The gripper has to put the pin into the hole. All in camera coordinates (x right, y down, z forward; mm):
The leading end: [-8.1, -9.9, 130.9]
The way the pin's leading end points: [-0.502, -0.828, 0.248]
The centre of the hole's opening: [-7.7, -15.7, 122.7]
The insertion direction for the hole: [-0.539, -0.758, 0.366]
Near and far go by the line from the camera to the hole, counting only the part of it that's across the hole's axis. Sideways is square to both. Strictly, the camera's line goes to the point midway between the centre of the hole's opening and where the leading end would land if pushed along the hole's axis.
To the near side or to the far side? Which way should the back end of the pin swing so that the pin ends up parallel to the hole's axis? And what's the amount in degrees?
Near side, 7°
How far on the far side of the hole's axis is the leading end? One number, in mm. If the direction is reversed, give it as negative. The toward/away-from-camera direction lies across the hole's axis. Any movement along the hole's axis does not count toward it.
9.2
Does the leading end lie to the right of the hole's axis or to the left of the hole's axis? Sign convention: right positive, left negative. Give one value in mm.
-3.7
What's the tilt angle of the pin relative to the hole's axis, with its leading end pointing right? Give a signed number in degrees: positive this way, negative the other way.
4
